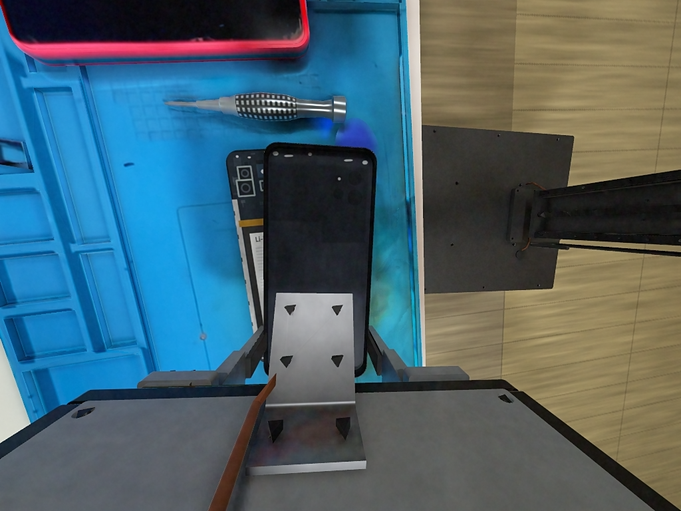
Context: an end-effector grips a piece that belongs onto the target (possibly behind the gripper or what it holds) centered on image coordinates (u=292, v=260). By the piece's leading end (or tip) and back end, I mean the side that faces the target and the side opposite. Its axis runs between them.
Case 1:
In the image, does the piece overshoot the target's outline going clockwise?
Yes.
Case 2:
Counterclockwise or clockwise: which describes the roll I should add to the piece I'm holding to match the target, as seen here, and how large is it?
Counterclockwise, 7°.
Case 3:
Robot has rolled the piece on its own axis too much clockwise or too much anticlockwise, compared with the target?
clockwise
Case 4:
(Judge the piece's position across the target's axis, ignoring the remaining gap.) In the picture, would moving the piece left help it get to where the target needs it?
Yes
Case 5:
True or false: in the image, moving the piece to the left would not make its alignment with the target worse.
True
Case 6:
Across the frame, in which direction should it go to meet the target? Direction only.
left
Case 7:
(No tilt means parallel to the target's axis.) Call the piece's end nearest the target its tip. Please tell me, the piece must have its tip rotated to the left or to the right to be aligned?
To the left.
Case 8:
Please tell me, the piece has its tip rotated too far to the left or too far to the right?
Too far to the right.
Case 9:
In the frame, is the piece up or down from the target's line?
It's down from the line in the frame.
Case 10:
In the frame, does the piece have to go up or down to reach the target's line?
It has to go up in the frame.
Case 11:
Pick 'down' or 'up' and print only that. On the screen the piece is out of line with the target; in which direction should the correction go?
up
